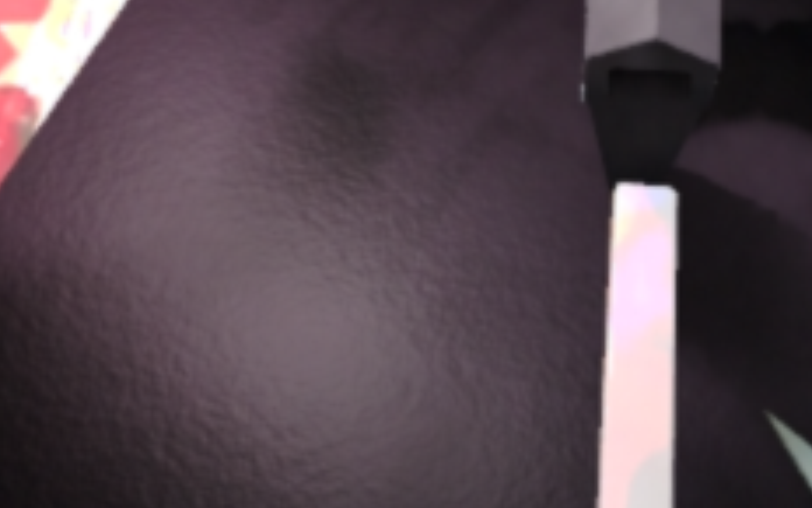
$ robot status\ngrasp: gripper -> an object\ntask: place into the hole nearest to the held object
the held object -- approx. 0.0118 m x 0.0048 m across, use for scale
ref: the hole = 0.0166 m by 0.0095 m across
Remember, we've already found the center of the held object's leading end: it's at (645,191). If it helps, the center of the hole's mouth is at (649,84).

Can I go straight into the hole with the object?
Not yet. Tilt the object's back end 9.1° away from the camera, pivoting on its leading end. Roll it 2.2° counterclockwise, as seen from its back end. Shift the object 0.0048 m toward the camera. Then guide it straight in.
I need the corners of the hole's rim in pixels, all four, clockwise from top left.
(608,67), (695,72), (689,100), (605,95)
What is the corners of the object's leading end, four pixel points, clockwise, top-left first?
(615,180), (677,186), (674,201), (612,196)
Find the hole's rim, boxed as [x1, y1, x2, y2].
[605, 67, 695, 100]
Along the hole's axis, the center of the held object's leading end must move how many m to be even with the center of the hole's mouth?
0.0211 m
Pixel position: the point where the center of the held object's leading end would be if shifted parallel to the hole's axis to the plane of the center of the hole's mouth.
(647,98)
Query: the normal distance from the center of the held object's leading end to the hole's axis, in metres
0.0048
